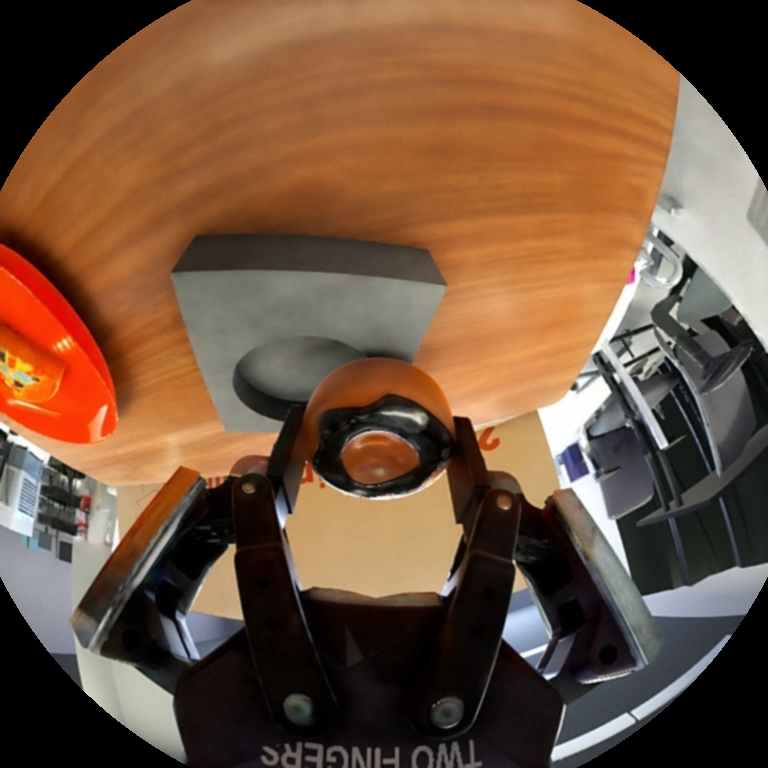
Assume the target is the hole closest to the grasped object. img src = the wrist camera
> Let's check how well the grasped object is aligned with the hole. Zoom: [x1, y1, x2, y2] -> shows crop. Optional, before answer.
[80, 130, 530, 580]
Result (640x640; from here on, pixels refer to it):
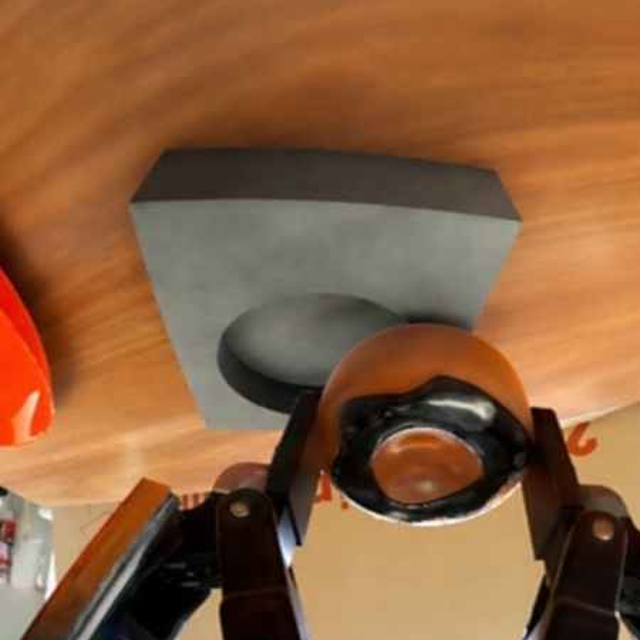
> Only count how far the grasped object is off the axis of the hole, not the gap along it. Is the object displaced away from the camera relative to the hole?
Yes
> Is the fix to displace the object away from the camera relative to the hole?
No
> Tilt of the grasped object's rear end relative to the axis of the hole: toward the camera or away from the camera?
toward
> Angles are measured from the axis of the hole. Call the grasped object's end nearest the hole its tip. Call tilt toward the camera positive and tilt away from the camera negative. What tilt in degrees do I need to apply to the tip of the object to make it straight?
+23.0°
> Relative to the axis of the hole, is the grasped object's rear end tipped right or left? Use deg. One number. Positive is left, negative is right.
+10.6
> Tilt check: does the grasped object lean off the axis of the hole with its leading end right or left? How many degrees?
10.6 deg right
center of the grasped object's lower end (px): (425, 407)
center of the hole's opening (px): (320, 367)
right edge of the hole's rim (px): (423, 357)
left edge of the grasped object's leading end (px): (331, 405)
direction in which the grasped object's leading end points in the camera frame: [0.01, -0.53, 0.85]
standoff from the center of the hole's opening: 15.6 mm
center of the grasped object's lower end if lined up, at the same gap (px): (321, 411)
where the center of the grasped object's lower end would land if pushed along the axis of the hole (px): (417, 365)
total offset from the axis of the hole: 31.1 mm
